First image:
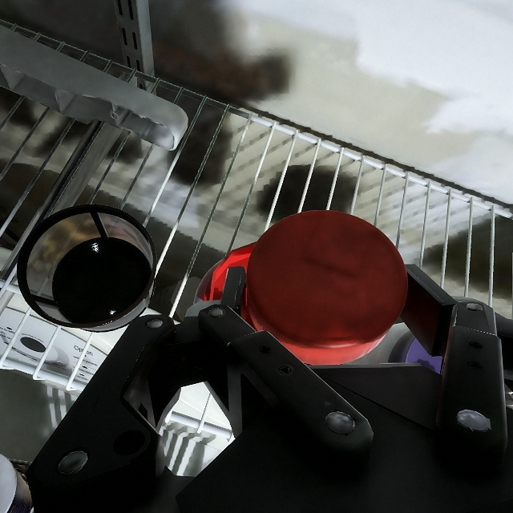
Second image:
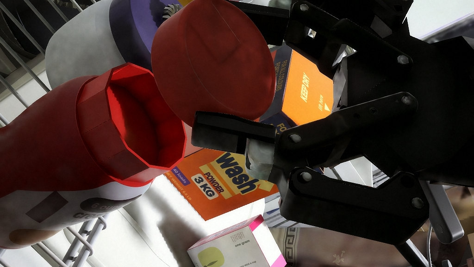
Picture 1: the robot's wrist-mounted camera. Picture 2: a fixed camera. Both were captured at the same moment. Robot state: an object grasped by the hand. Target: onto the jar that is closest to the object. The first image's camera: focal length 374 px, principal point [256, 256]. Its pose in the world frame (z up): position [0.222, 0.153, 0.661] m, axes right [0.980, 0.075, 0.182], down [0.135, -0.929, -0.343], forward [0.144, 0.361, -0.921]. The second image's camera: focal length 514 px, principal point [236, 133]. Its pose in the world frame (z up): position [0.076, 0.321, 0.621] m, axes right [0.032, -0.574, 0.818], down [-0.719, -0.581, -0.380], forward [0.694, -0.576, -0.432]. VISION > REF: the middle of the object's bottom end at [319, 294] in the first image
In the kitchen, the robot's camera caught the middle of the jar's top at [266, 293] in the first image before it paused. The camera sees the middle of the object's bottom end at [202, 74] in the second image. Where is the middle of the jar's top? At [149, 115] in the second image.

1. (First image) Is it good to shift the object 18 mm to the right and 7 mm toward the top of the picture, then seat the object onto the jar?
No. That move goes the wrong way. Swing the object's rear end 12 degrees to the right and 11 degrees toward the bottom of the picture, pivoting on its leading end. Move the object 18 mm to the left and 7 mm toward the top of the picture. Then slide it straight on.

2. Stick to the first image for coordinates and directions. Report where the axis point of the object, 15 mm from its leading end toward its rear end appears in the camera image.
[323, 278]

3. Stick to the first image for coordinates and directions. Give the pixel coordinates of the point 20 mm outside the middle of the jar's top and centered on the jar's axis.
[275, 282]

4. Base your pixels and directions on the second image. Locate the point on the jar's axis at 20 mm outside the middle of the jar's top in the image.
[181, 98]

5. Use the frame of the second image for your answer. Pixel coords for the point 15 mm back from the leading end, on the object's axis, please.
[222, 62]

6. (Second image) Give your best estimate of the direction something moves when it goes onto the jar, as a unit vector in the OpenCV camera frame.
[-0.82, 0.38, 0.43]

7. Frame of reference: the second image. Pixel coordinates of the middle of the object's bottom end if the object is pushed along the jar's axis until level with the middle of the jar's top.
[162, 97]

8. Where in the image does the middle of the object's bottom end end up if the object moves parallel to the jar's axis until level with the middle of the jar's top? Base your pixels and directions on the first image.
[301, 307]
